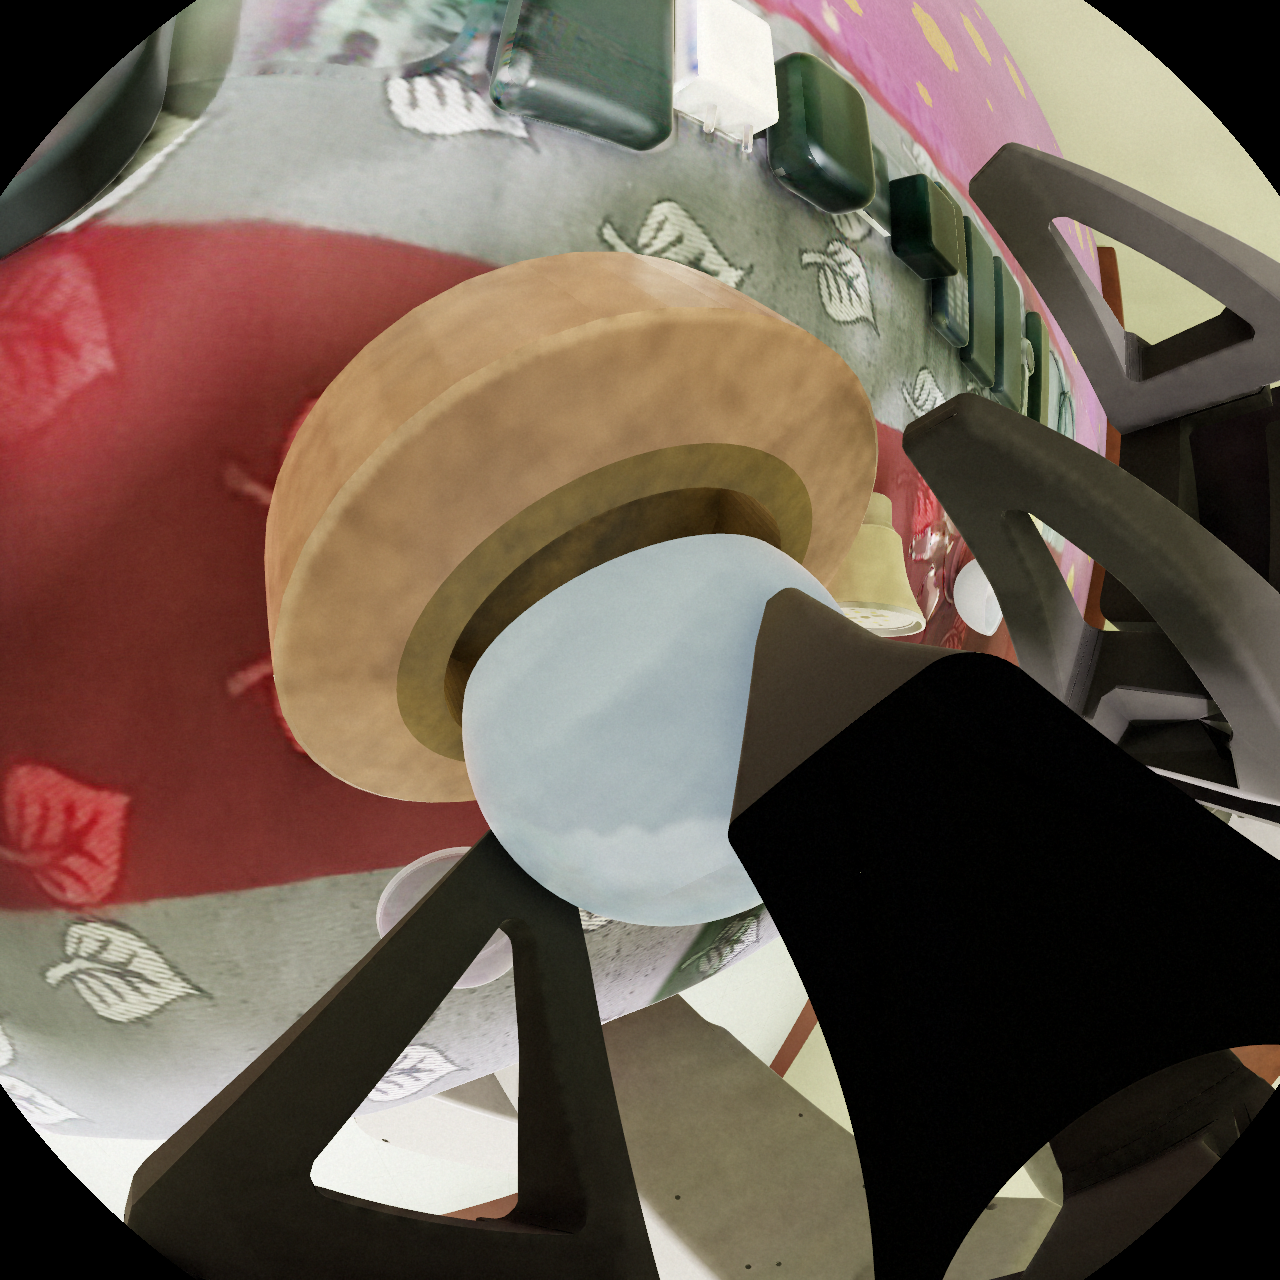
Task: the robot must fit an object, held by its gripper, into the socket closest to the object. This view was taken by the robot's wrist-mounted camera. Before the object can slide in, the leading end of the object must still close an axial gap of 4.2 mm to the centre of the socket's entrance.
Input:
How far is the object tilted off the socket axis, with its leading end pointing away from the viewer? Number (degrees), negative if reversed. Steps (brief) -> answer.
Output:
Leading end at (637, 658)
30 mm back along its center line: (722, 828)
If it were straight, that would be at (738, 818)
The difference has a component of 0.4 px away from the viewer
At about 0.71 px/mm, that's 0.4 / 0.71 = 0.6 mm
Its rear end leans asin(0.6 / 30) = 1° that way, so its leading end points toward the viewer
Answer: -1

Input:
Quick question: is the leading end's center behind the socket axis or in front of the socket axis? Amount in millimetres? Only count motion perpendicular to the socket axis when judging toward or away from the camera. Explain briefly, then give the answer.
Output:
Leading end at (637, 658), socket at (627, 638)
Gap along the axis ≈ 4.2 mm
Pushed straight in, it lands at (624, 638)
Its miss has a component of 1.2 px toward the viewer
Scale that way ≈ 2.89 px/mm
Offset = 1.2 / 2.89 = 0.4 mm
Answer: In front, 0.4 mm

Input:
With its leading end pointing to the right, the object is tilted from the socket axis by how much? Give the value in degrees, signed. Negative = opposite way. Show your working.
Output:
Leading end at (637, 658)
30 mm back along its center line: (722, 828)
If it were straight, that would be at (738, 818)
The difference has a component of 19.6 px to the left
At about 7.04 px/mm, that's 19.6 / 7.04 = 2.8 mm
Its rear end leans asin(2.8 / 30) = 5° that way, so its leading end points to the right
Answer: 5
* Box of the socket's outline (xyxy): [445, 487, 780, 743]
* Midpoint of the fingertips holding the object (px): (647, 758)
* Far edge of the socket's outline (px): (663, 696)
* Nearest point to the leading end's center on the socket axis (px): (639, 657)
